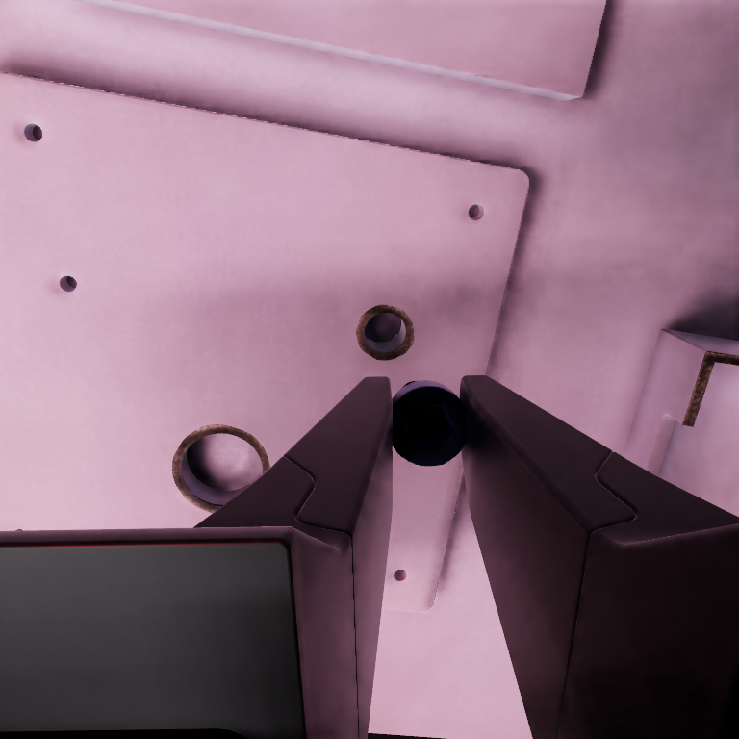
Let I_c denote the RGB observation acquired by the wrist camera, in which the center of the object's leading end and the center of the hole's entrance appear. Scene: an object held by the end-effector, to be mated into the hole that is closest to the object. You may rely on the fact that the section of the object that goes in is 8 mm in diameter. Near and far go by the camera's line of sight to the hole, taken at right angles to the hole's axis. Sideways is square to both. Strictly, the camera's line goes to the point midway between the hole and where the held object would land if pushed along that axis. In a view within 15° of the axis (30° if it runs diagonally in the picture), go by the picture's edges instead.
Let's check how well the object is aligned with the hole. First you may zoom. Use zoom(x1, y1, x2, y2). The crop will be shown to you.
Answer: zoom(290, 270, 530, 510)
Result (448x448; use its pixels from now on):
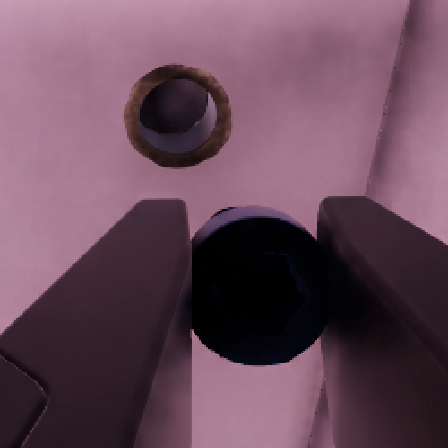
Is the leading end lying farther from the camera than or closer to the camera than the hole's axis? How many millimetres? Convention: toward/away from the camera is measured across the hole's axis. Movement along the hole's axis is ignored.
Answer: 8.5 mm farther
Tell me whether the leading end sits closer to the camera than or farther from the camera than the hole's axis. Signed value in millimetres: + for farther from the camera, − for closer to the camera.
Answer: 8.5
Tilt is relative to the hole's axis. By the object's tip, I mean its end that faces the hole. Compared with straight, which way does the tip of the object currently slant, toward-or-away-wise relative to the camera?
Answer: Away from the camera
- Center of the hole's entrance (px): (178,117)
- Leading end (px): (237,244)
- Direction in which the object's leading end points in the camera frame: [0.01, -0.09, 1.00]
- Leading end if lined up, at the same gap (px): (202,173)
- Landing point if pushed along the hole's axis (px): (208,178)
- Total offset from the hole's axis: 8.5 mm
